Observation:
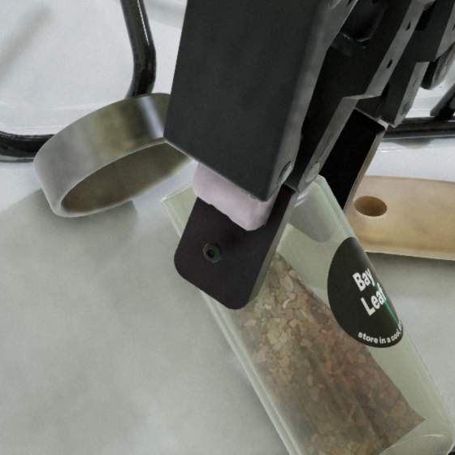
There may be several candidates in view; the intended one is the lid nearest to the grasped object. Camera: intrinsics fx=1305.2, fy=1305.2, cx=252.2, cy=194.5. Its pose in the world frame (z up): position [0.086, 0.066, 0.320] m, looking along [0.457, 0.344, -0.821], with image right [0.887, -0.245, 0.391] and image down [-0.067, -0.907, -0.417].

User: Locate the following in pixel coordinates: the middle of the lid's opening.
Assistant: [128, 178]
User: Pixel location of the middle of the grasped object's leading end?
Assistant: [224, 165]
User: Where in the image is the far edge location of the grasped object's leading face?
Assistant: [220, 164]
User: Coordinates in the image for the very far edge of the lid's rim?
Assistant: [138, 194]
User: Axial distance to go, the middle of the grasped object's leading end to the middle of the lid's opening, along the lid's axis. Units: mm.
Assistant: 11.3 mm
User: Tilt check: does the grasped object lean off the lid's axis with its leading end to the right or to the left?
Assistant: Left
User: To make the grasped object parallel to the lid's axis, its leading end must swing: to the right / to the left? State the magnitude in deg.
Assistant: 3 degrees right
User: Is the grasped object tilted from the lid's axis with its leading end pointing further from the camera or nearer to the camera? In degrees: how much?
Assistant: 17 degrees nearer
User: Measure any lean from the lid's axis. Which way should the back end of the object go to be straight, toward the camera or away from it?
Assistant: Toward the camera, by 17°.
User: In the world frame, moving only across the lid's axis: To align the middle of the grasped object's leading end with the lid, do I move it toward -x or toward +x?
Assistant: -x
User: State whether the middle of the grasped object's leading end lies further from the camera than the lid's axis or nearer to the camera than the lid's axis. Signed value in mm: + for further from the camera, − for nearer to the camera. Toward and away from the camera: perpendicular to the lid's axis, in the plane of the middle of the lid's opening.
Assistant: -11.1
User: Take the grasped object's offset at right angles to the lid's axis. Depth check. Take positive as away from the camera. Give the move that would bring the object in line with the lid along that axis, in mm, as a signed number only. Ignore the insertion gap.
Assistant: +11.1
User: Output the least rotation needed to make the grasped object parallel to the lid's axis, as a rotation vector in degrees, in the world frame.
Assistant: [-13, -3, -11]
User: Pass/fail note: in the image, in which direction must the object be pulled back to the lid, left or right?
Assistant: Left
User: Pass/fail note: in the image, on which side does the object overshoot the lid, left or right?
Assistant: Right
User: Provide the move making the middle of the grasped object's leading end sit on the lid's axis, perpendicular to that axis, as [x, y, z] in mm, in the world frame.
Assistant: [-15.1, -3.4, -21.7]
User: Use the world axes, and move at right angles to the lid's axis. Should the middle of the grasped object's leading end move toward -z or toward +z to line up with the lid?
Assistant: -z
